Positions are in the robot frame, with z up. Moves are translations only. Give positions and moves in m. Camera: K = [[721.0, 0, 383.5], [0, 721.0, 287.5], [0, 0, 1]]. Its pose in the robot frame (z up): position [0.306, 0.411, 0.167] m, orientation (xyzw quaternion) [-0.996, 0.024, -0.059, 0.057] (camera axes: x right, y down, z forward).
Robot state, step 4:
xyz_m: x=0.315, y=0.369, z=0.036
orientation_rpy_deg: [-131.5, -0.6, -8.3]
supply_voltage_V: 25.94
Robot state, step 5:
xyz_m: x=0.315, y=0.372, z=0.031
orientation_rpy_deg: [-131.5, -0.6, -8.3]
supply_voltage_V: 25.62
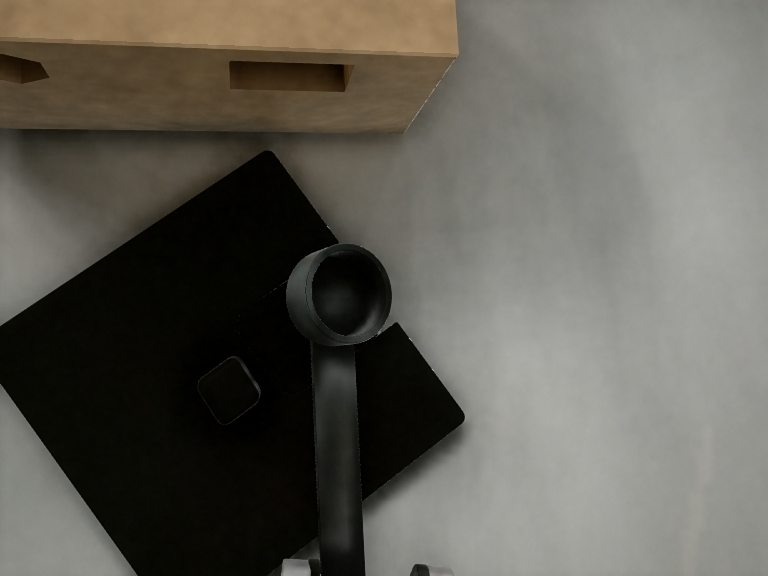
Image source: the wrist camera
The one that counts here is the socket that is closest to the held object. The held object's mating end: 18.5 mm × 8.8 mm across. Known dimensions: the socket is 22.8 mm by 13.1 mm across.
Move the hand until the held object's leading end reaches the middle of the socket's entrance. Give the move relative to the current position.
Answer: x=-0.007, y=0.032, z=0.004

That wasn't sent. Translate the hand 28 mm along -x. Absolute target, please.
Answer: x=0.287, y=0.372, z=0.031

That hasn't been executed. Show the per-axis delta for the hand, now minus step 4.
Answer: x=0.000, y=0.003, z=-0.005
